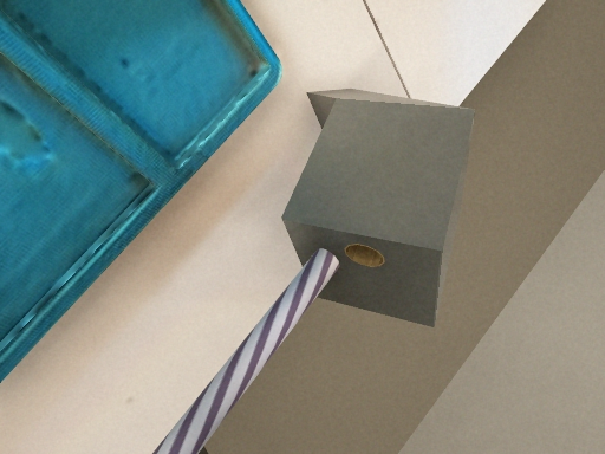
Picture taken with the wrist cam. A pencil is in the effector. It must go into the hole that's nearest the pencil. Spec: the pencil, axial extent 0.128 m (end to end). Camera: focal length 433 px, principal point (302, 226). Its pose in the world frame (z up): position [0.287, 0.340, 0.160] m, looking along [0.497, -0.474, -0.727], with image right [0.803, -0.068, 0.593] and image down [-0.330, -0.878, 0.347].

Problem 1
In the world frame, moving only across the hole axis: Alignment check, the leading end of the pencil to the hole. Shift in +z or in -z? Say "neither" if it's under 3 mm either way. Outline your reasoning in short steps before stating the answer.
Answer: Move right ≈ 8.5 mm, along [0.58, -0.30, 0.76]
Move away from the camera ≈ -2.6 mm, along [0.22, -0.83, -0.50]
z: 8.5 × 0.76 + -2.6 × -0.5 = 7.8 mm
So: +z
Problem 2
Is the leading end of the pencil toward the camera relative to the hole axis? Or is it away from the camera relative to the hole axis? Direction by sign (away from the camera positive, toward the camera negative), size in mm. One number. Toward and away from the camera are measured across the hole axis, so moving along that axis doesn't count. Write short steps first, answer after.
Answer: Leading end at (328, 257), hole at (364, 255)
Gap along the axis ≈ 2.8 mm
Pushed straight in, it lands at (331, 248)
Its miss has a component of 4.6 px away from the camera
Scale that way ≈ 1.76 px/mm
Offset = 4.6 / 1.76 = 2.6 mm
So: 2.6
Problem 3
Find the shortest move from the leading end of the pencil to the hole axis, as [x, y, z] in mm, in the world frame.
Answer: [4.4, -0.4, 7.8]
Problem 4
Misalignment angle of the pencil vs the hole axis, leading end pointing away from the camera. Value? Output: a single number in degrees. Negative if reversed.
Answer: 2
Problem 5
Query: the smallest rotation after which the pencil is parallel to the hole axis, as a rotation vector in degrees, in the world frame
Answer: [-3, 12, 9]
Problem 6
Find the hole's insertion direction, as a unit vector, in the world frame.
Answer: [0.78, 0.46, -0.42]
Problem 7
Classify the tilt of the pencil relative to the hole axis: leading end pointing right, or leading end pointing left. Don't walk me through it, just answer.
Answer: Right
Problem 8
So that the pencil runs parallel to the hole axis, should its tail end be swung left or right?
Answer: Right
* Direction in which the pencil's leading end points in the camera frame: [0.58, -0.68, 0.45]
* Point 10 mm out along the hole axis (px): (352, 289)
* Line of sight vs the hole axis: 62 degrees
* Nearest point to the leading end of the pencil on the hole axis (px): (361, 264)
